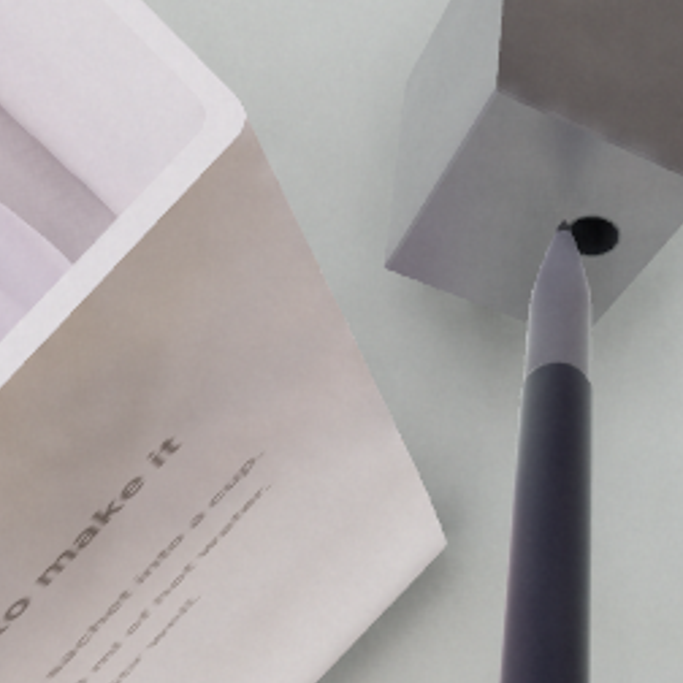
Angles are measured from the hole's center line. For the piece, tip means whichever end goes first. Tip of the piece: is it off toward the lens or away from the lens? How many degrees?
Away from the lens, 18°
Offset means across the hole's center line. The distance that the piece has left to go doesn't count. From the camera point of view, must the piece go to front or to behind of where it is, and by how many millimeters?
To behind, 6 mm
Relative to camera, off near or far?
Near
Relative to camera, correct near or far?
Far
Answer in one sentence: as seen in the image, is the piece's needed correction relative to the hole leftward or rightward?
Its needed correction is rightward.
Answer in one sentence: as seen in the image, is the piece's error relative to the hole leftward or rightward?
Its error is leftward.
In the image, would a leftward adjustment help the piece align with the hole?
No
